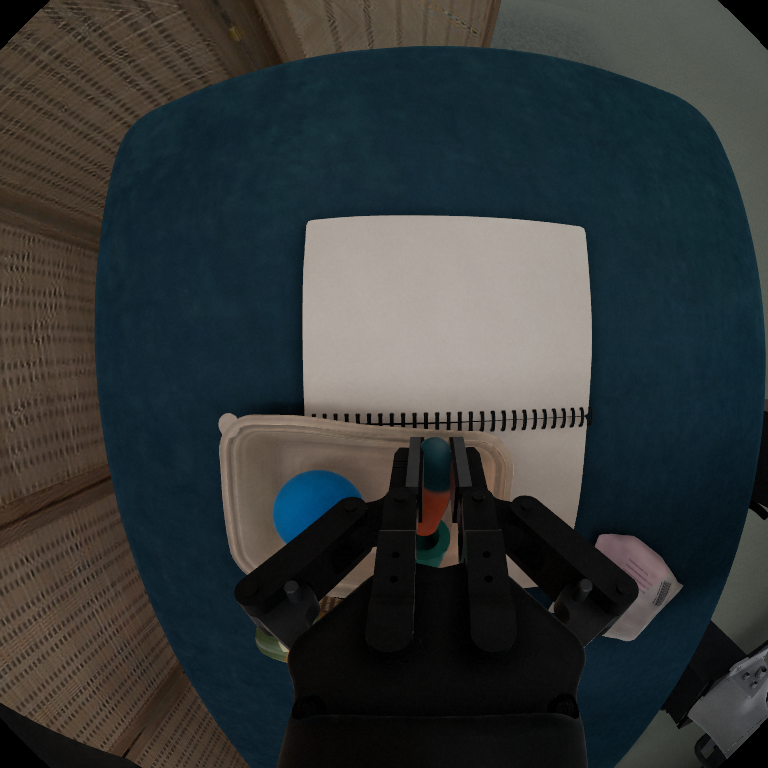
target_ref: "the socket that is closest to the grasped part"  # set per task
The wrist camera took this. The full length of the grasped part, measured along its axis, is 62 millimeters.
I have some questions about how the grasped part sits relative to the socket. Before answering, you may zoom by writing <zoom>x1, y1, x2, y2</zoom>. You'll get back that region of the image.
<zoom>340, 420, 520, 600</zoom>
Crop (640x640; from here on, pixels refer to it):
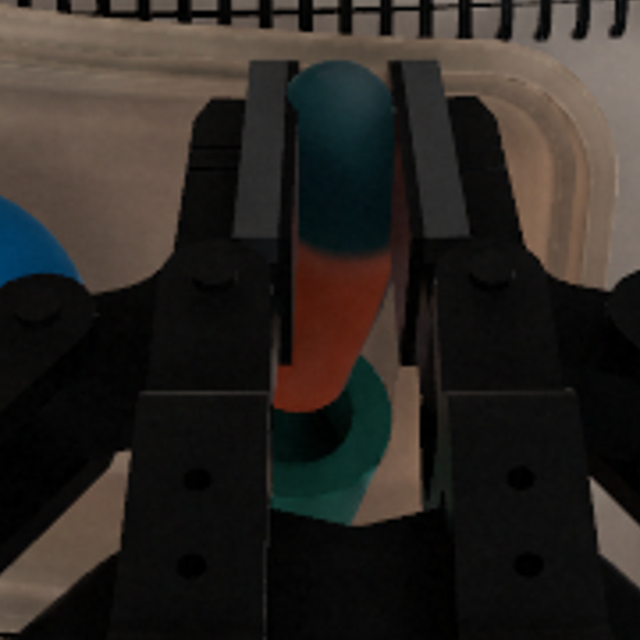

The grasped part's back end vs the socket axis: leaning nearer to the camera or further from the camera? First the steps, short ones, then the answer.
Leading end at [290, 364]
50 mm back along its center line: [356, 143]
If it were straight, that would be at [347, 160]
The difference has a component of 18.7 px further from the camera
At about 5.55 px/mm, that's 18.7 / 5.55 = 3.4 mm
Its back end leans asin(3.4 / 50) = 4° that way, so its leading end points nearer to the camera
Answer: further

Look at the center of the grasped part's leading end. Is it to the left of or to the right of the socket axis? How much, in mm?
left, 2.1 mm

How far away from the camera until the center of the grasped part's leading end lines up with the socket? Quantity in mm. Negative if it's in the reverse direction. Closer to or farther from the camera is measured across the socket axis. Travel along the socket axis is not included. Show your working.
Leading end at [290, 364], socket at [290, 408]
Gap along the axis ≈ 10.4 mm
Pushed straight in, it lands at [280, 396]
Its miss has a component of 8.5 px further from the camera
Scale that way ≈ 5.07 px/mm
Offset = 8.5 / 5.07 = 1.7 mm
Answer: -1.7

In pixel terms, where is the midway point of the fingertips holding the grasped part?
[344, 145]

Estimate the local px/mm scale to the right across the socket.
6.1

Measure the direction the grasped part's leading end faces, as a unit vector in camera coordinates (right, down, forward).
[-0.10, 0.84, 0.53]
